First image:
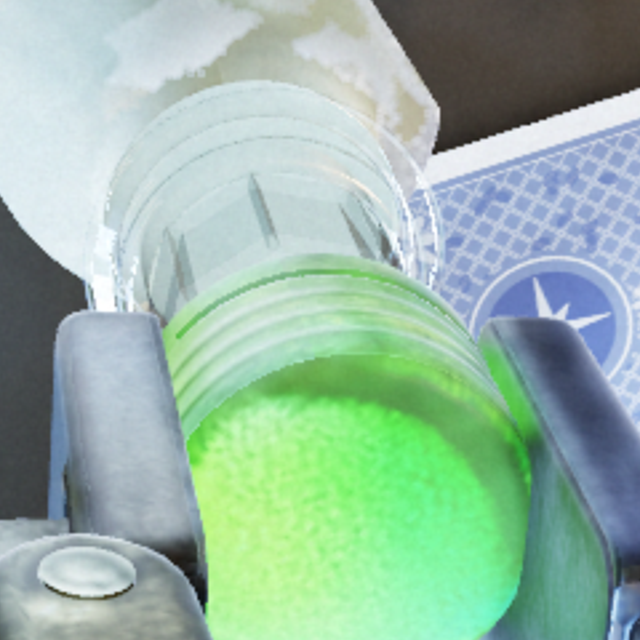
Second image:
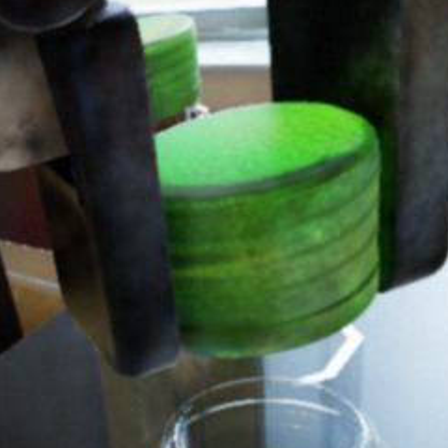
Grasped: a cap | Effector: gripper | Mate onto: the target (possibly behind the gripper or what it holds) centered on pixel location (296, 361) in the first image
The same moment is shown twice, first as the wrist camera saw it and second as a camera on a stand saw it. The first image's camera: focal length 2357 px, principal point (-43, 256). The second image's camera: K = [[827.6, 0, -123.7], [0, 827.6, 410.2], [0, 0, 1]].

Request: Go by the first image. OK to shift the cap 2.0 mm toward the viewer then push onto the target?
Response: Yes. It's already straight, so go ahead.
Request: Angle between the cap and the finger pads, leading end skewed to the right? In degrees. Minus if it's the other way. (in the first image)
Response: 0
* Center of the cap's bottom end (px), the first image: (309, 418)
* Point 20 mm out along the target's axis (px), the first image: (334, 481)
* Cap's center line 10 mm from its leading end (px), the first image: (330, 481)
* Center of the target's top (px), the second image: (261, 341)
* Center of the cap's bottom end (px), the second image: (246, 294)
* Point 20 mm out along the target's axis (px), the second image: (255, 180)
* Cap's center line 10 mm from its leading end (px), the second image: (241, 215)
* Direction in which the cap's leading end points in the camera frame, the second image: [0.30, 0.78, 0.54]
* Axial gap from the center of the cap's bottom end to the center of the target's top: 5.5 mm
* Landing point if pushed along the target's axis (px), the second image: (248, 334)
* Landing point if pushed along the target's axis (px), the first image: (299, 387)
